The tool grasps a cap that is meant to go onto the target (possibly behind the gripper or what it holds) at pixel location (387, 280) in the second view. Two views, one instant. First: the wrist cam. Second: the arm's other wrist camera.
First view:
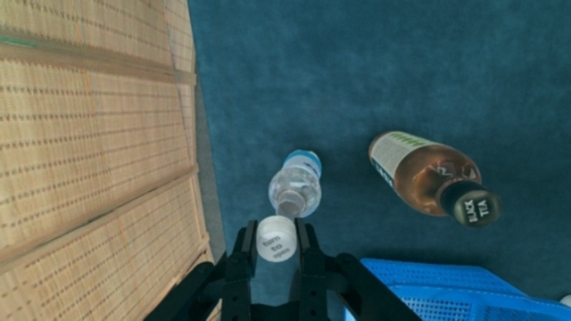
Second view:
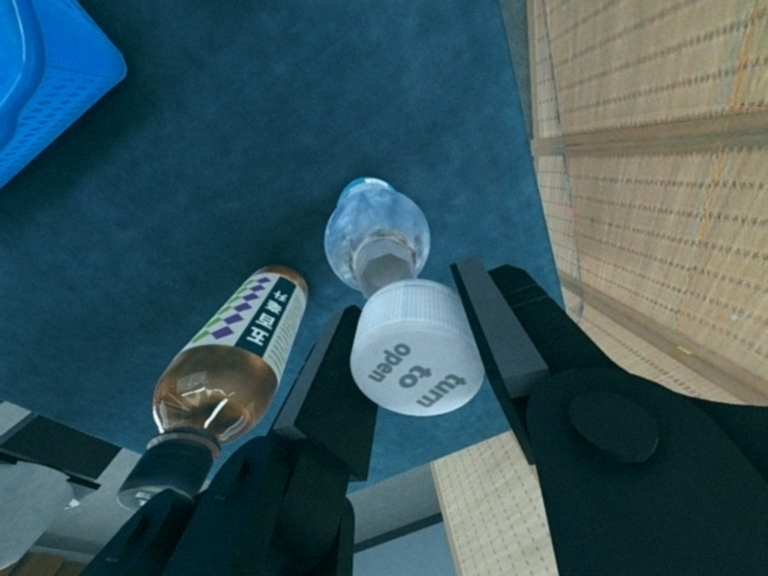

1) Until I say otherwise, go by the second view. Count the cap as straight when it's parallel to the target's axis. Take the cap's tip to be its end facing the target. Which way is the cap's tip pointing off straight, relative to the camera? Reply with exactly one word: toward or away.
away
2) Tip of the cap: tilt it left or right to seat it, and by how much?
Left by 13°
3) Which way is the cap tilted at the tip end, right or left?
Right
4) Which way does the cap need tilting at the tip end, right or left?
Left
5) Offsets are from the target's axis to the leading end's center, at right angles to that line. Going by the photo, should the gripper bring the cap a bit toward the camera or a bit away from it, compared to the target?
A bit away from the camera, 0.8 mm.
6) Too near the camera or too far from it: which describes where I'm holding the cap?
Too near the camera.
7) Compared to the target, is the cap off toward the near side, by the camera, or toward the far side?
Toward the near side, 0.8 mm.
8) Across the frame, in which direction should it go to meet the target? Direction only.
left
